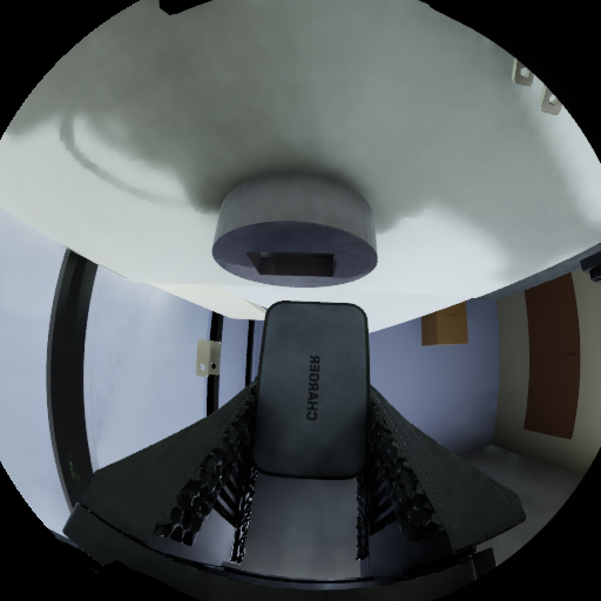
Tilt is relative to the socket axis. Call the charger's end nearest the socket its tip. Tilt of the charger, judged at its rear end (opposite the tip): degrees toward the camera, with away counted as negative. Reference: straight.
15°
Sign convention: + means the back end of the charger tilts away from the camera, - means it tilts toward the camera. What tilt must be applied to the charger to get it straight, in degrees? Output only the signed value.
+15
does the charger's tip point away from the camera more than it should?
yes
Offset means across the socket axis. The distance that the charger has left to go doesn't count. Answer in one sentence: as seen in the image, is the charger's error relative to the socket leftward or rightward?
Its error is rightward.
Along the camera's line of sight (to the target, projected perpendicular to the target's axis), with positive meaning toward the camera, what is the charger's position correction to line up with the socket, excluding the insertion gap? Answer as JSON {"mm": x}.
{"mm": -9.4}
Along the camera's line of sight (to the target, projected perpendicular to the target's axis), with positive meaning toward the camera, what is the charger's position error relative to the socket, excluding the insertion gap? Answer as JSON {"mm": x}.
{"mm": 9.4}
